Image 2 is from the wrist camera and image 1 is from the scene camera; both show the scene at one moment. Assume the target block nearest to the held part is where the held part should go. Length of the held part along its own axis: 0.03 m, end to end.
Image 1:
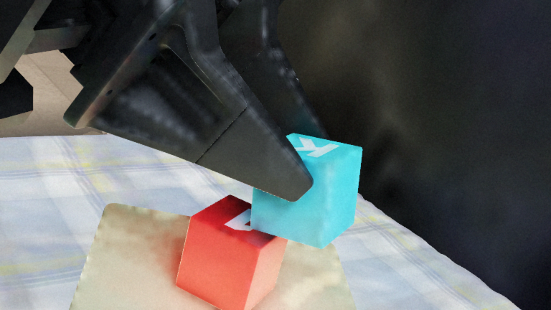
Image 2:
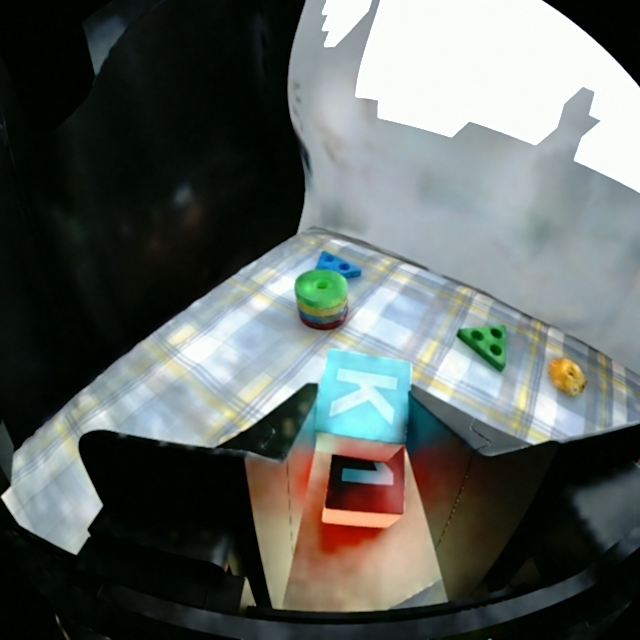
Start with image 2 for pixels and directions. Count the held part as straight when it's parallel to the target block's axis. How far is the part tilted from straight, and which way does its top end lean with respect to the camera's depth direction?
10.5 degrees, top end toward the camera
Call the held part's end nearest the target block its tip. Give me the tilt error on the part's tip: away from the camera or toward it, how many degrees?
Away from the camera, 10.5°
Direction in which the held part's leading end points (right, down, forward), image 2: [0.00, 0.57, 0.82]
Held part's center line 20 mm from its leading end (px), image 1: x=307, y=175
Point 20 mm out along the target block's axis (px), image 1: x=256, y=171
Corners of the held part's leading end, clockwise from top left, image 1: x=248, y=228, x=286, y=205, x=354, y=224, x=322, y=250
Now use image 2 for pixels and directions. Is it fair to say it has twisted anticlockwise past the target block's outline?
No
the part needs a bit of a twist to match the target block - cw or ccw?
ccw
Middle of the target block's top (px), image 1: x=243, y=219
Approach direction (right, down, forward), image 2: [-0.01, 0.72, 0.70]
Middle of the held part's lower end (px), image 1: x=303, y=226
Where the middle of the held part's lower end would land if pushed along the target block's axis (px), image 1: x=300, y=235
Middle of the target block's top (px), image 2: x=367, y=476
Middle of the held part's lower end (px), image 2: x=355, y=422
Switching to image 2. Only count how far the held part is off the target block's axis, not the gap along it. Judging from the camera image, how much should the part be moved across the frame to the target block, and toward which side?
10.8 mm toward the right
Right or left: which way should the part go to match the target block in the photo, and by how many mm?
Right, 10.8 mm
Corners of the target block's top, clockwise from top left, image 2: x=332, y=438, x=405, y=444, x=405, y=514, x=323, y=509
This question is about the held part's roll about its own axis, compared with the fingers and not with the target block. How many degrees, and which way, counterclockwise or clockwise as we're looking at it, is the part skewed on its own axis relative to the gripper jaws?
9.8 degrees clockwise
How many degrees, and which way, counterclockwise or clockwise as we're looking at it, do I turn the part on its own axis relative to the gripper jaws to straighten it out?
9.8 degrees counterclockwise
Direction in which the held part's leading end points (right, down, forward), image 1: [-0.07, 0.95, 0.29]
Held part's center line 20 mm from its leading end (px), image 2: x=361, y=405
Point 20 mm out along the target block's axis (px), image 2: x=376, y=457
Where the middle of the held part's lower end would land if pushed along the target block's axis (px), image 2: x=354, y=426
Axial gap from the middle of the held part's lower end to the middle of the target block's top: 4.0 mm
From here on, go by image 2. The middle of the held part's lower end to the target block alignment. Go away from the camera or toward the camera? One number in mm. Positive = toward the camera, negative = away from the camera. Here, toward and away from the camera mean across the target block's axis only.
+19.1
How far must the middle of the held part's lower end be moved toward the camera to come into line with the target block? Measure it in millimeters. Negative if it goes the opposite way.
+19.1
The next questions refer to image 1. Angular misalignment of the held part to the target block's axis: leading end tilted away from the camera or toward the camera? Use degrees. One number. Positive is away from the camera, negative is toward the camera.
-3.2
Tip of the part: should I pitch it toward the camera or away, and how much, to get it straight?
Away, 3.2°
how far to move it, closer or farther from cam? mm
farther, 0.7 mm
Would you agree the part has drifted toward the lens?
Yes
